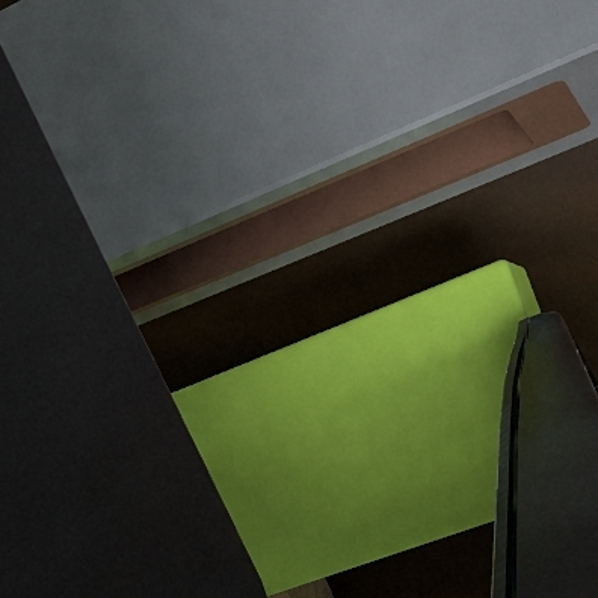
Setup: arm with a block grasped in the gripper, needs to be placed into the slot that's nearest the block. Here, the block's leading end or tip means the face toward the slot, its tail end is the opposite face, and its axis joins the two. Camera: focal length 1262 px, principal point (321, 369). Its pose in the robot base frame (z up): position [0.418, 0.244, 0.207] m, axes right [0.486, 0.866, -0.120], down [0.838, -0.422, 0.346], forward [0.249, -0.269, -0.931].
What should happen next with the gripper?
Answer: Tilt the block's tail end 4° left and 8° towards the camera, pivoting on its leading end. Shift the block 2.3 mm right and 13.1 mm towards the camera. Then push it straight in.
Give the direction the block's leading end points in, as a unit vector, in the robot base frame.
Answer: [-0.91, 0.08, -0.40]
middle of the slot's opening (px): (290, 224)
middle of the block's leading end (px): (303, 346)
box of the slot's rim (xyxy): [59, 108, 535, 318]
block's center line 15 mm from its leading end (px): (343, 462)
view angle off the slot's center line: 68°
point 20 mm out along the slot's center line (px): (334, 387)
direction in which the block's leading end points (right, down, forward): [-0.32, -0.94, 0.12]
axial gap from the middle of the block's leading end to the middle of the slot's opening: 10.7 mm
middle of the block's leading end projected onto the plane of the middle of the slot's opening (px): (282, 267)
